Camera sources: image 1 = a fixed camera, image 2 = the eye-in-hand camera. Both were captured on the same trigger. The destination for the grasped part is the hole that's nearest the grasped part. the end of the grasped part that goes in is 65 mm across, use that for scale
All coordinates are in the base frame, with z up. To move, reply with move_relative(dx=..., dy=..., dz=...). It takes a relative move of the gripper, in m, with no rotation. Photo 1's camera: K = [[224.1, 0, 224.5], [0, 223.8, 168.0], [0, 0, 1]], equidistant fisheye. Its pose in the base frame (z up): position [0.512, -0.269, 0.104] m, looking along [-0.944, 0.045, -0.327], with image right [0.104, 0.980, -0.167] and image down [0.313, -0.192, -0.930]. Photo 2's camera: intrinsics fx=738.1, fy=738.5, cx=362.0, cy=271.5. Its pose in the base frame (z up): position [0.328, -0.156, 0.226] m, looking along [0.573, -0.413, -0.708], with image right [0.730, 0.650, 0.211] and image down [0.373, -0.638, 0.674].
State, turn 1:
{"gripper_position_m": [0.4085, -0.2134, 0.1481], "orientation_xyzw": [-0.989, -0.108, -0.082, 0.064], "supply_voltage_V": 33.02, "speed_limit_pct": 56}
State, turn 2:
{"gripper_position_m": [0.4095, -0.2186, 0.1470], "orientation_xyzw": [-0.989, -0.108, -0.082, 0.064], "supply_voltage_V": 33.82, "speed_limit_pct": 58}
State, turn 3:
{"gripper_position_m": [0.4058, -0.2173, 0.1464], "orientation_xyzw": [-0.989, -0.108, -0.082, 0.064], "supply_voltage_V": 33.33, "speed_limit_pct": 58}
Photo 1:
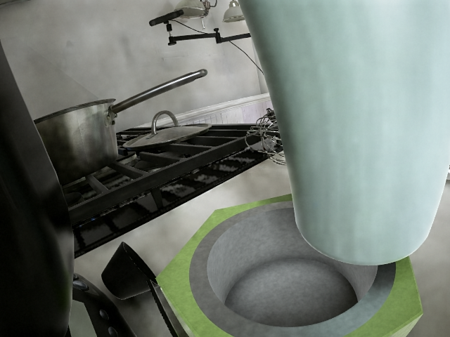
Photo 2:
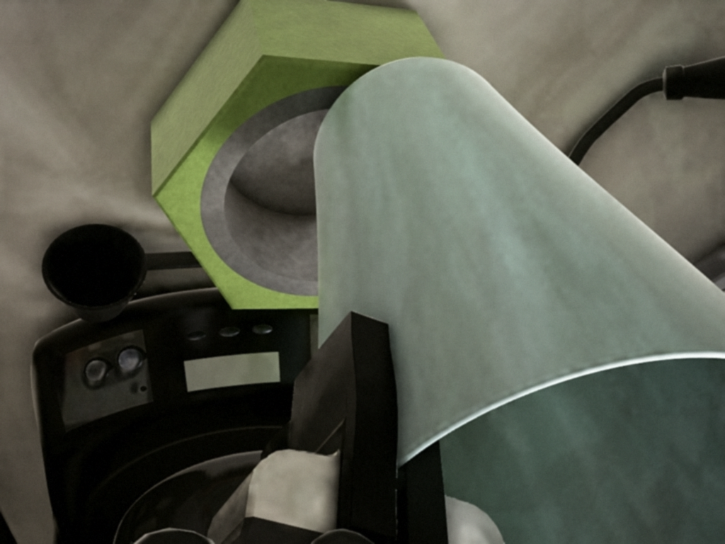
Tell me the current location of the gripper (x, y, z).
[0.4058, -0.2173, 0.1464]
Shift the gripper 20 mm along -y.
move_relative(dx=0.0000, dy=-0.0200, dz=0.0000)
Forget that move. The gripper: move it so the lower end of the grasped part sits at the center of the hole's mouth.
move_relative(dx=-0.0023, dy=-0.0318, dz=-0.0053)
